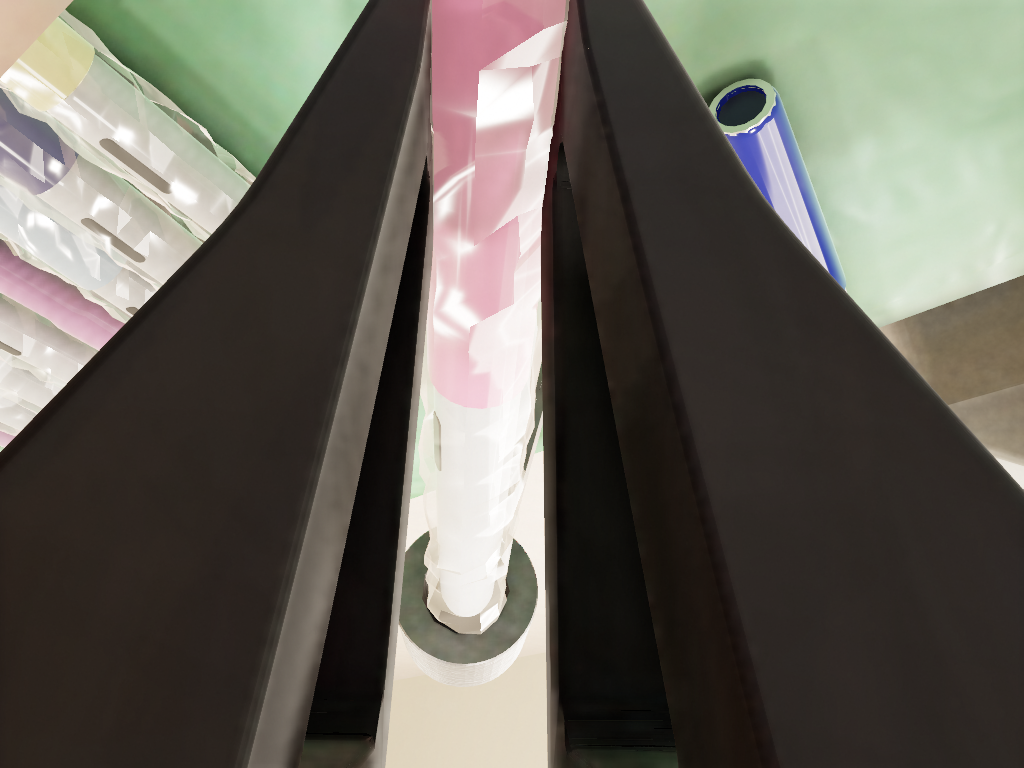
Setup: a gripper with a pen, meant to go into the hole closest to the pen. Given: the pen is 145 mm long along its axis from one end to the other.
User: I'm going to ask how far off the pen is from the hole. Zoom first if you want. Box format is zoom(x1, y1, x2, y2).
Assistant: zoom(350, 430, 640, 720)
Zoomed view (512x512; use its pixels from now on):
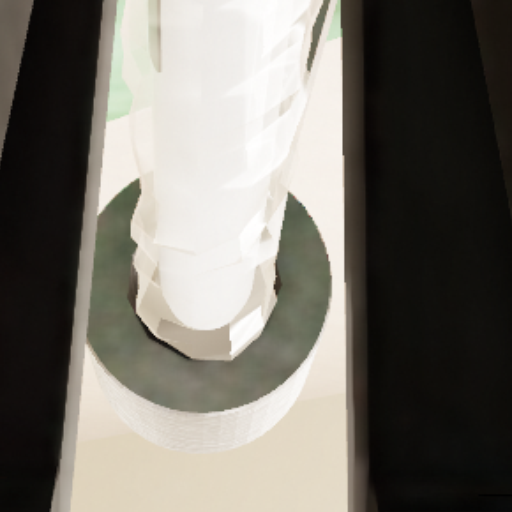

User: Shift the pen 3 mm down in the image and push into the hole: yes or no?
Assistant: No. That move goes the wrong way. Tilt the pen's back end 8° down in the image, pivoting on its leading end. Shift the pen 3 mm up in the image. Then push it straight in.
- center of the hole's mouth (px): (204, 280)
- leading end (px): (206, 296)
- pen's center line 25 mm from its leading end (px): (211, 208)
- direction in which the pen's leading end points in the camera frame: [-0.07, 0.59, 0.80]
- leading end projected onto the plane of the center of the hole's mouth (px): (206, 303)
